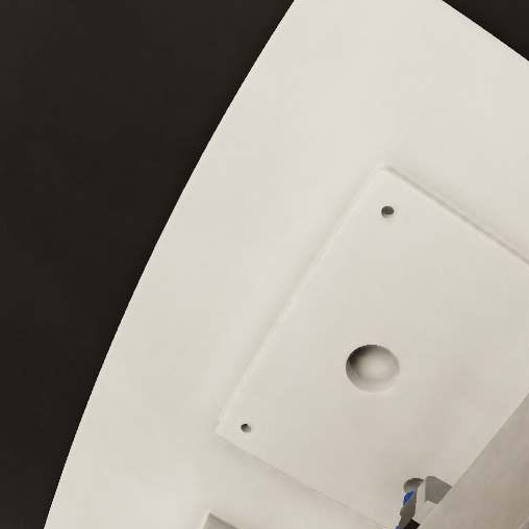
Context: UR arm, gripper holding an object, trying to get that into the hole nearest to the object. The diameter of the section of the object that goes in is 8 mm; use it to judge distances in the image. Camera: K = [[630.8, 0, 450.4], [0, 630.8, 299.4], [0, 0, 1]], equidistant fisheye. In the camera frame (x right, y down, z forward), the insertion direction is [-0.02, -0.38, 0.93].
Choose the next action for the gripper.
Swing the object's rear end 7 degrees away from the camera, pivoting on its leading end. Move the object 0.20 cm away from the camera. Then slide it straight in.
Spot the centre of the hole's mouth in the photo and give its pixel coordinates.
(416, 488)
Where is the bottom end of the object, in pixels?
(415, 500)
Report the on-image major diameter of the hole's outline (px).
25
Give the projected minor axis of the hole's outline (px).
19
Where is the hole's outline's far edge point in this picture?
(415, 497)
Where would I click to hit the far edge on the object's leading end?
(414, 510)
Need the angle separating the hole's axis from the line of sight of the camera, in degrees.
39
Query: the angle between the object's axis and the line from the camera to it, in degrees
33
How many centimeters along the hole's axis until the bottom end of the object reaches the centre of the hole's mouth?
0.93 cm
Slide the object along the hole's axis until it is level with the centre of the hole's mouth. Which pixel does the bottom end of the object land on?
(416, 483)
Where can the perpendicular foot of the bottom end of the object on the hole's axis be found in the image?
(415, 505)
